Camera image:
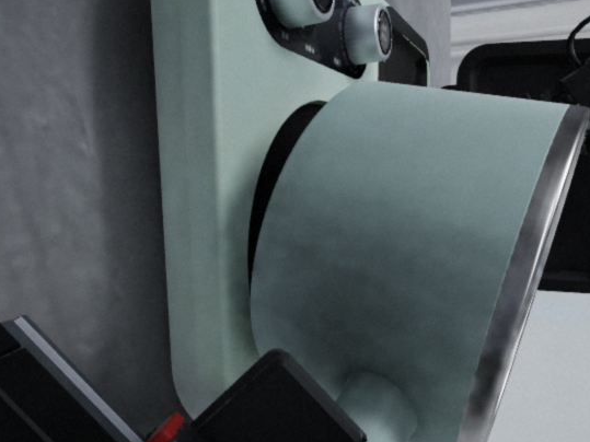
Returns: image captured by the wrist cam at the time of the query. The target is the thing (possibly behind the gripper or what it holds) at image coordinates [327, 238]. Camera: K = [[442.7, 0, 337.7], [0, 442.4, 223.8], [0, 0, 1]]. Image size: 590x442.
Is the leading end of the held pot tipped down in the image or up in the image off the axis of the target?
Up
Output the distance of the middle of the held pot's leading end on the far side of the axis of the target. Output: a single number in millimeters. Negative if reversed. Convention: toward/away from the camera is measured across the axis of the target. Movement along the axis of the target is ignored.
-24
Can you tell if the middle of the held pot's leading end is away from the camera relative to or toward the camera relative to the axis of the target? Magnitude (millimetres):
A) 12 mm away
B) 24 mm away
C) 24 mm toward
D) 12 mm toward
C
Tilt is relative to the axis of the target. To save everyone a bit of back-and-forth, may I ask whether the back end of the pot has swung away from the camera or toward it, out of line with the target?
Toward
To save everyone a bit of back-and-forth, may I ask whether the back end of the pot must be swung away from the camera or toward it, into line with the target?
Away
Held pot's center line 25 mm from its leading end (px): (391, 248)
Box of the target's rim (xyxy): [248, 100, 372, 376]
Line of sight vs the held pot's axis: 66°
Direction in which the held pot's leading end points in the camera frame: [-0.86, -0.27, 0.44]
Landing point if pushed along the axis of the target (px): (308, 231)
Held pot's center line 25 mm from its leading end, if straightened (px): (393, 237)
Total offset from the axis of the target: 25 mm
